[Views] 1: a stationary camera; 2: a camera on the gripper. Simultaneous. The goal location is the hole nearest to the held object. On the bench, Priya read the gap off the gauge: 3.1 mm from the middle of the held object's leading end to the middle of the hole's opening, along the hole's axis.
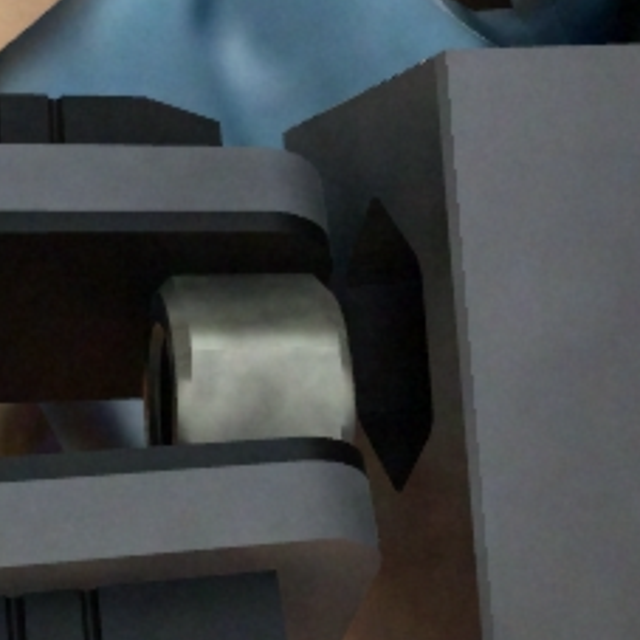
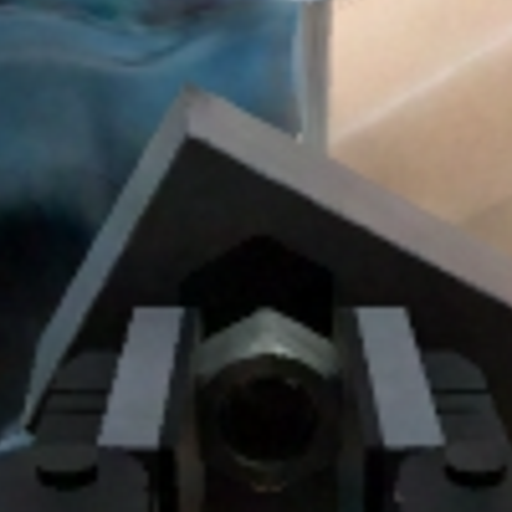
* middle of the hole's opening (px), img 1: (386, 344)
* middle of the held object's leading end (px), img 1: (326, 397)
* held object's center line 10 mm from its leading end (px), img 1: (175, 404)
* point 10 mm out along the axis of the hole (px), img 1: (233, 358)
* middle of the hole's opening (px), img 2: (259, 321)
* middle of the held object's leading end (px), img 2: (266, 380)
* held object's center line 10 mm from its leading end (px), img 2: (267, 417)
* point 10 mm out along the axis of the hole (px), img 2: (265, 356)
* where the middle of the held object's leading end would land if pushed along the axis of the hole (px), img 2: (264, 369)
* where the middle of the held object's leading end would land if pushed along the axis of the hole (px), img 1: (371, 393)
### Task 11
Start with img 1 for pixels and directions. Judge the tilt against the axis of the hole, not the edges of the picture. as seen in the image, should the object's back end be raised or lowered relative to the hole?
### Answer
it should be lowered.
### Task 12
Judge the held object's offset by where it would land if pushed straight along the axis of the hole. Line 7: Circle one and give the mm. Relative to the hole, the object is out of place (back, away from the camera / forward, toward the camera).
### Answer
Back, away from the camera, 4.7 mm
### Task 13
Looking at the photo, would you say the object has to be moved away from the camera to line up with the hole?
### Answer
No
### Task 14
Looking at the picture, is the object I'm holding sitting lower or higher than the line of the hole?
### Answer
lower
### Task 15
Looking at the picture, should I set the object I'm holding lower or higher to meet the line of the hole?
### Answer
higher
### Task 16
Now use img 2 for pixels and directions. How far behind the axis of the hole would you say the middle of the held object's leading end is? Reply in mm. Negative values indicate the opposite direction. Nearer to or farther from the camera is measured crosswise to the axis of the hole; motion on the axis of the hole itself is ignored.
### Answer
5.6
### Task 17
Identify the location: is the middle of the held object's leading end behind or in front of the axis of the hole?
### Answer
behind
